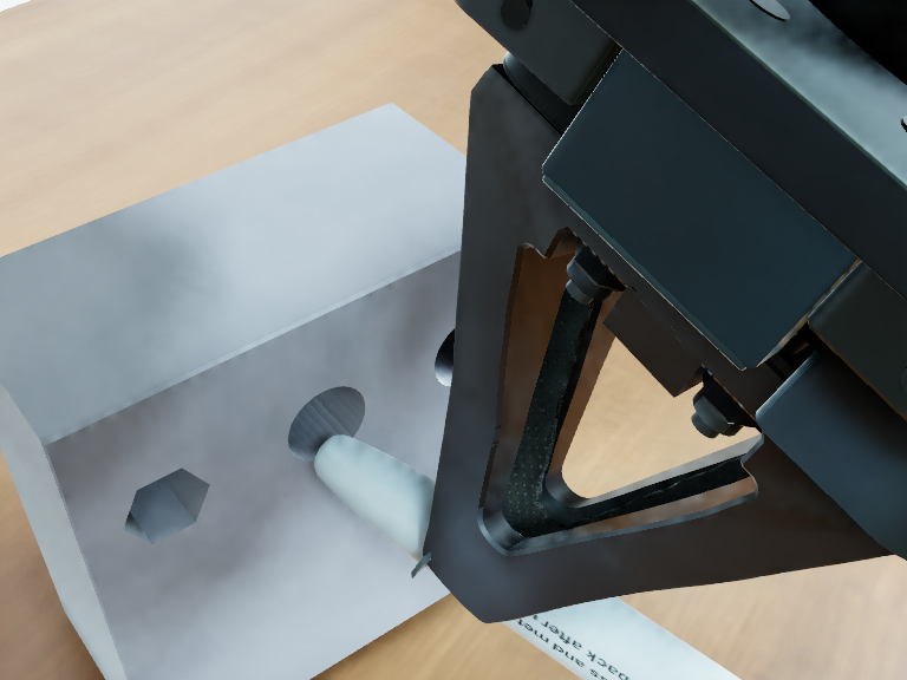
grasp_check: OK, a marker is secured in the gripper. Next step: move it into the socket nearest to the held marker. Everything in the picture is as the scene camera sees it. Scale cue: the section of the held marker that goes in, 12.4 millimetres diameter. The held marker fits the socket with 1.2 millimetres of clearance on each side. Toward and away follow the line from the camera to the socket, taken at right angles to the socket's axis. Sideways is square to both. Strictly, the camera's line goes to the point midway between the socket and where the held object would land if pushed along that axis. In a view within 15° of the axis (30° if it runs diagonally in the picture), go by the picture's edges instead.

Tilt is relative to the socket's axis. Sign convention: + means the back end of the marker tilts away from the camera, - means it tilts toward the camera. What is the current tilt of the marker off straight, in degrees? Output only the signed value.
+11.0
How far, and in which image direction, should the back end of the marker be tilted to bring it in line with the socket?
11.8° to the left
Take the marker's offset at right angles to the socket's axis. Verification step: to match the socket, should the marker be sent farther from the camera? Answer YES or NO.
NO
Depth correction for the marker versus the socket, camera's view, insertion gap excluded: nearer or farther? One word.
nearer
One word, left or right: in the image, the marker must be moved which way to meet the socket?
right
